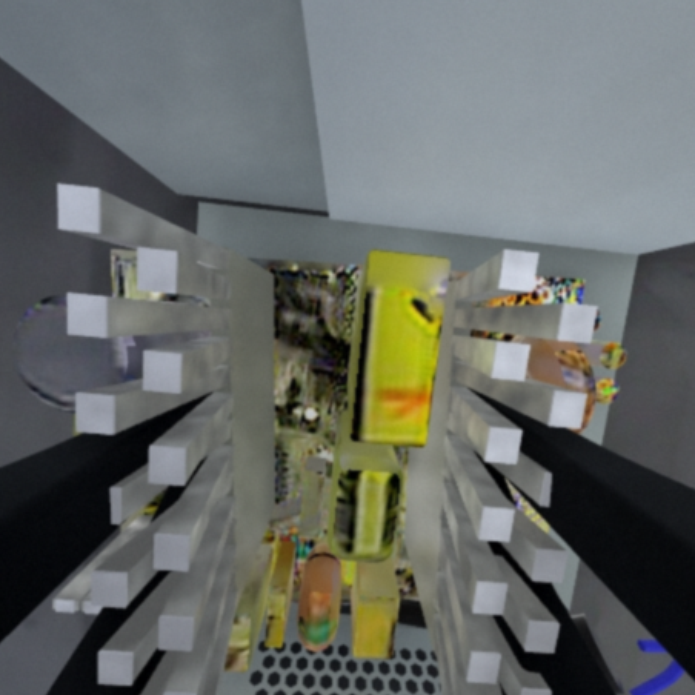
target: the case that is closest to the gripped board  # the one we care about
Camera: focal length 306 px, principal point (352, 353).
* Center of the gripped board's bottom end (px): (343, 443)
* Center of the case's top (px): (399, 441)
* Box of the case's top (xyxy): [176, 200, 640, 639]
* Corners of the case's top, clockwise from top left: (197, 200), (640, 253), (564, 639), (176, 615)
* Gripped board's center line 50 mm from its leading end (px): (341, 576)
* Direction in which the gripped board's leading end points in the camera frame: [-0.02, -0.12, 0.99]
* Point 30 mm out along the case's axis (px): (422, 490)
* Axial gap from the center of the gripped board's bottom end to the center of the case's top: 5.1 mm
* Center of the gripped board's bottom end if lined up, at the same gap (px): (402, 447)
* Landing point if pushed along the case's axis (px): (343, 437)
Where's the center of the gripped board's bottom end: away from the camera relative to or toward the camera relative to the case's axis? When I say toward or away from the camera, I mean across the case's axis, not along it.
Toward
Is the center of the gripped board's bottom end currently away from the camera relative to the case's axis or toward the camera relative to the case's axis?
Toward
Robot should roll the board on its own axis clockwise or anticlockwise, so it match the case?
clockwise
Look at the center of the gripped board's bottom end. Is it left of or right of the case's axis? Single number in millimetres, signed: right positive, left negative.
-18.0
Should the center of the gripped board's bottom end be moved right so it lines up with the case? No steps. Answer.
Yes
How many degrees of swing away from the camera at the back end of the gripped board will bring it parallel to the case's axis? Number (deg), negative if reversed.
-1
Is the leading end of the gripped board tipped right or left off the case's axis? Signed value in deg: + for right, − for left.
1
